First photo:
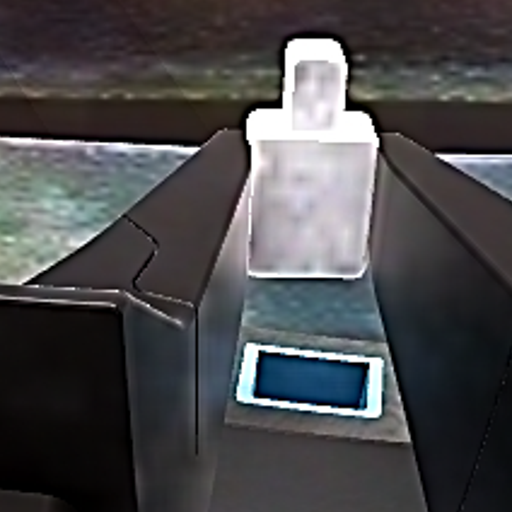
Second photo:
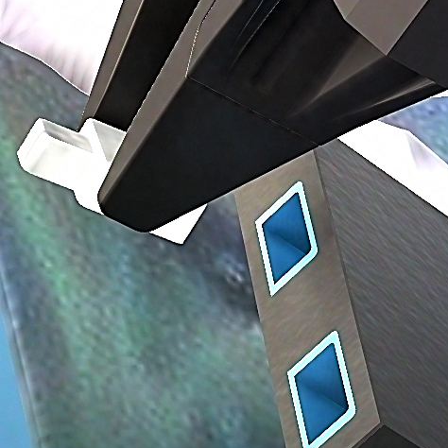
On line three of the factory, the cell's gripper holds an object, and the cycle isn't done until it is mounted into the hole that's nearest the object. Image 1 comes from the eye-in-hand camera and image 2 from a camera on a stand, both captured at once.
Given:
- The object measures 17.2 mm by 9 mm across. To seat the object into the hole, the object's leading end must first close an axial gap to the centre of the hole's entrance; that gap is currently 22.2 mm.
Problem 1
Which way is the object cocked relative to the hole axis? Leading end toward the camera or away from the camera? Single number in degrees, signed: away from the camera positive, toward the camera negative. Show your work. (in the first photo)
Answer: Leading end at (302, 263)
30 mm back along its center line: (316, 62)
If it were straight, that would be at (324, 80)
The difference has a component of 21.4 px away from the camera
At about 3.79 px/mm, that's 21.4 / 3.79 = 5.6 mm
Its back end leans asin(5.6 / 30) = 11° that way, so its leading end points toward the camera
So: -11
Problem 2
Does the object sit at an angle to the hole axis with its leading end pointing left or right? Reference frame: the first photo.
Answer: right
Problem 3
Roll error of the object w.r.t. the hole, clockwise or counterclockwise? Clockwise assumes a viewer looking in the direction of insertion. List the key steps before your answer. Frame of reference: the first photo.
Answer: Across its leading end, its midline runs from (243, 261) to (362, 263)
Matched to the hole, that would run from (243, 257) to (362, 267)
So it's rolled about 7° counterclockwise
So: counterclockwise
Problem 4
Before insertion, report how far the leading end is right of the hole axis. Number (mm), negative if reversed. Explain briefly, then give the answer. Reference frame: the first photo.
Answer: Leading end at (302, 263), hole at (311, 380)
Gap along the axis ≈ 22.2 mm
Pushed straight in, it lands at (289, 362)
Its miss has a component of 24.0 px left
Scale that way ≈ 6.26 px/mm
Offset = 24.0 / 6.26 = 3.8 mm
So: -3.8
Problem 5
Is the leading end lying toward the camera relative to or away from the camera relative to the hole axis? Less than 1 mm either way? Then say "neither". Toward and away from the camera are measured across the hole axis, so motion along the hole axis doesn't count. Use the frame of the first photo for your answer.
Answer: away
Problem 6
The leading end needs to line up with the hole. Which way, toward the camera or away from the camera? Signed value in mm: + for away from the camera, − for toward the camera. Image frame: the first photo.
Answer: -3.0
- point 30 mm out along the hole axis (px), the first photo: (334, 239)
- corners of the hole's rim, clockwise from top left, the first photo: (258, 350), (369, 363), (367, 410), (249, 397)
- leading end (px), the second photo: (187, 200)
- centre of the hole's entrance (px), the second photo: (286, 236)
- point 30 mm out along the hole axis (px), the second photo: (164, 155)
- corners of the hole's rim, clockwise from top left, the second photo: (261, 224), (298, 190), (312, 249), (274, 284)
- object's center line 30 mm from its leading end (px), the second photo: (41, 142)
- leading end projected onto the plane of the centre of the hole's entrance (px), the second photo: (277, 260)
